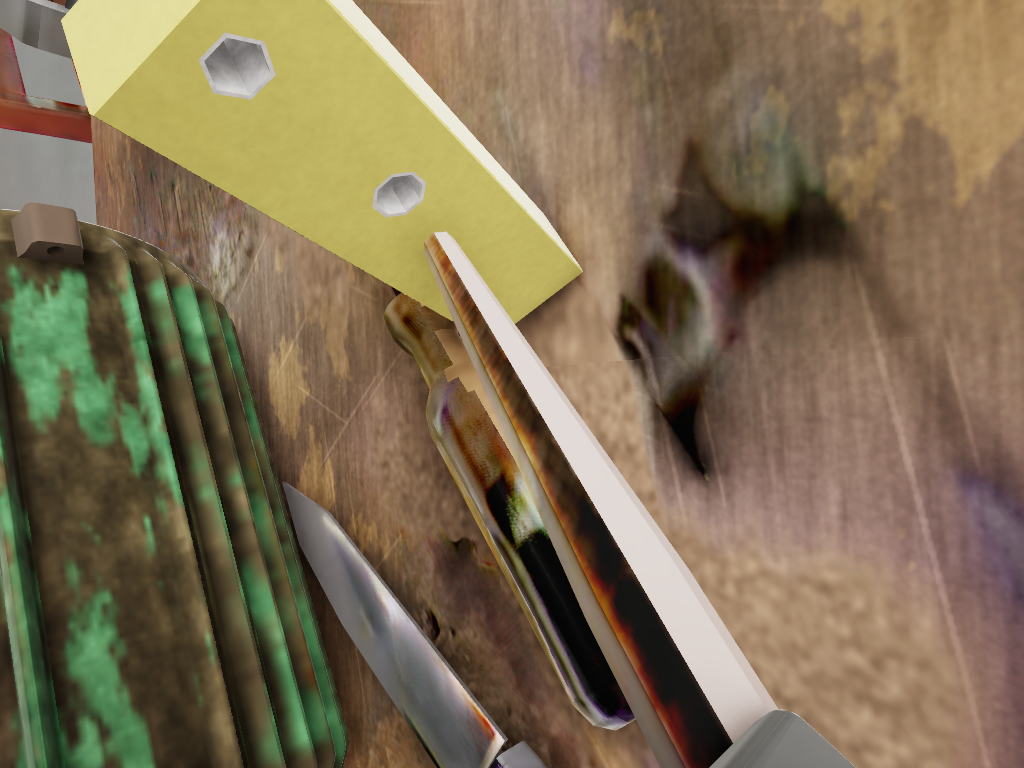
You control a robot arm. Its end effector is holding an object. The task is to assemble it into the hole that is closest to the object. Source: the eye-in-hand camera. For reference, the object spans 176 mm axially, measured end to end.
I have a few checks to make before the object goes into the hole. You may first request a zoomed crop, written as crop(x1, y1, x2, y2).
crop(310, 110, 620, 420)
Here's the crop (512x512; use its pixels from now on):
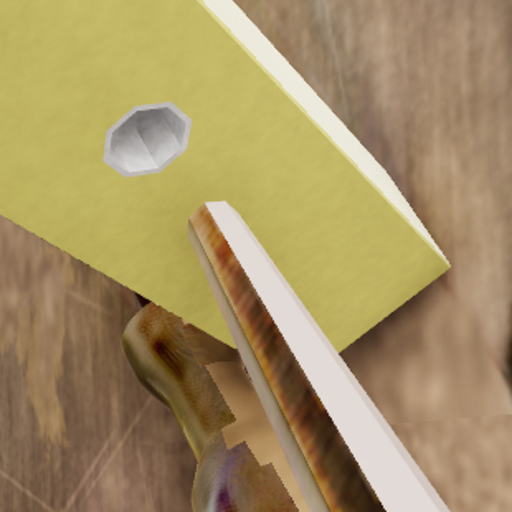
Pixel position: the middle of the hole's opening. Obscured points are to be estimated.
(147, 140)
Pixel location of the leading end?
(212, 224)
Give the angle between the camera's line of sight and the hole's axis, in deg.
47 deg
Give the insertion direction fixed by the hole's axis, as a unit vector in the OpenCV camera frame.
[-0.45, -0.79, 0.41]
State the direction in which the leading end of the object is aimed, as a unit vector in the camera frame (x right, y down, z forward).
[-0.39, -0.69, 0.61]
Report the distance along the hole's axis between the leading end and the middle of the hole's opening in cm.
1.72 cm
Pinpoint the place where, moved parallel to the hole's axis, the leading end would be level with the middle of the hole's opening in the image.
(151, 117)
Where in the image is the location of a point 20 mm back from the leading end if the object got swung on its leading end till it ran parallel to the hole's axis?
(294, 365)
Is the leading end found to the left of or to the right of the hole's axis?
right
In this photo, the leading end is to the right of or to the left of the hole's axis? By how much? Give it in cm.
right, 0.17 cm
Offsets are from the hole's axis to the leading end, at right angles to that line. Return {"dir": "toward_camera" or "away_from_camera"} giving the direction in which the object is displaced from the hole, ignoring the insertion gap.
{"dir": "toward_camera"}
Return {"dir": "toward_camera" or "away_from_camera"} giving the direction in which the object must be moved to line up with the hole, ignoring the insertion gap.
{"dir": "away_from_camera"}
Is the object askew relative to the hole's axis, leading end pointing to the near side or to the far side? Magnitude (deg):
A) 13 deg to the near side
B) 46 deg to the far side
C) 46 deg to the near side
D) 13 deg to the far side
D
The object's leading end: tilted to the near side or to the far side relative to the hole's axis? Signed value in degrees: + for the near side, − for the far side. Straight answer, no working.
-13
